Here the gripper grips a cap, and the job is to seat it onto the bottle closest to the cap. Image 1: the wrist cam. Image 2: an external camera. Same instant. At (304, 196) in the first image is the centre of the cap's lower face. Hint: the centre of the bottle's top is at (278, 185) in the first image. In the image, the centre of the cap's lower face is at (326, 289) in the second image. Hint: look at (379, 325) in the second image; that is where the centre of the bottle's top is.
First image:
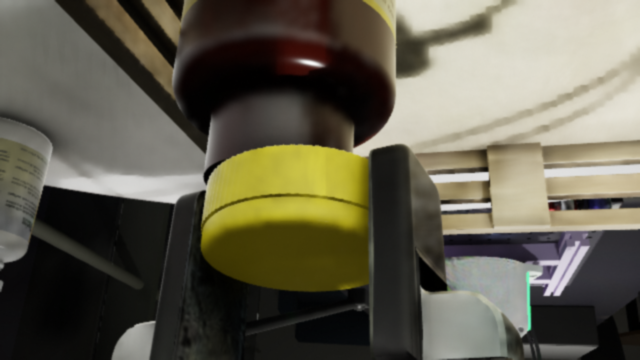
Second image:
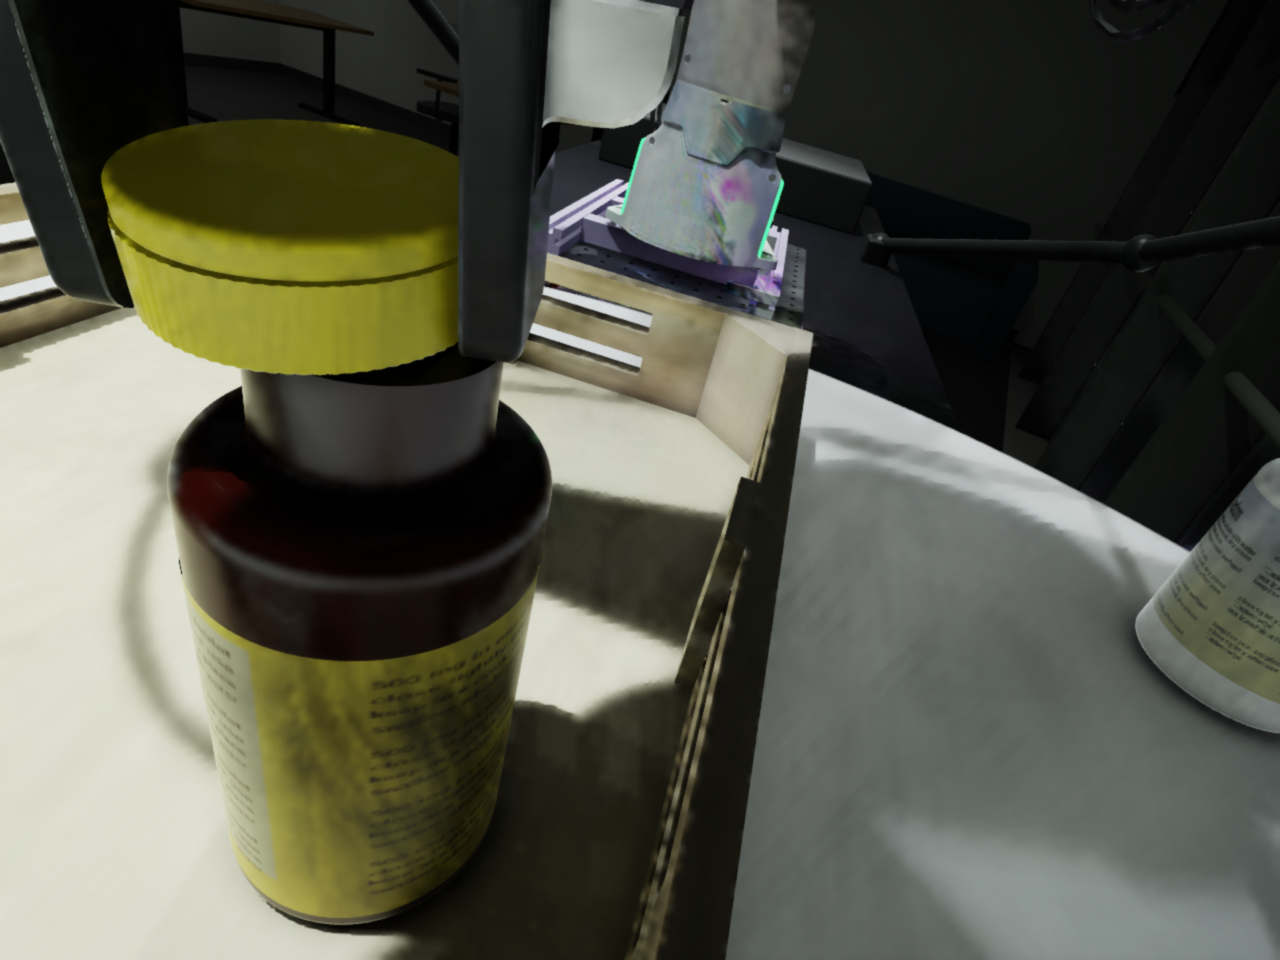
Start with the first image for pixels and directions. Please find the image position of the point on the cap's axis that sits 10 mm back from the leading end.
(301, 240)
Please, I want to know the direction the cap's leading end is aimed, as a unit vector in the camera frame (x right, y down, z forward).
[0.04, -0.87, 0.49]
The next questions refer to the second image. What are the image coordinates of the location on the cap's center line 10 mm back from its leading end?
(315, 208)
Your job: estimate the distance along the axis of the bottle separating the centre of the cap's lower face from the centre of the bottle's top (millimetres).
3 mm
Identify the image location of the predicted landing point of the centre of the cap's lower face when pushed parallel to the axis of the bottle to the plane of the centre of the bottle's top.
(327, 314)
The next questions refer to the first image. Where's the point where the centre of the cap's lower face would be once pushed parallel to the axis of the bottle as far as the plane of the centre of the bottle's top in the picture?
(305, 181)
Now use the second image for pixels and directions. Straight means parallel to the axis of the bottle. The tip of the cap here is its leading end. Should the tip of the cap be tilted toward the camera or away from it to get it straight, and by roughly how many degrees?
Toward the camera, 5°
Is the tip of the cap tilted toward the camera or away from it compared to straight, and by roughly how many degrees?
Away from the camera, 5°
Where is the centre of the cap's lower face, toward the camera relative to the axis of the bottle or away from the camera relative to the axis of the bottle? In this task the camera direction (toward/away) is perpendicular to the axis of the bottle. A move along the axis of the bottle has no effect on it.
Away
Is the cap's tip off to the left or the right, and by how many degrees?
The right, 5°
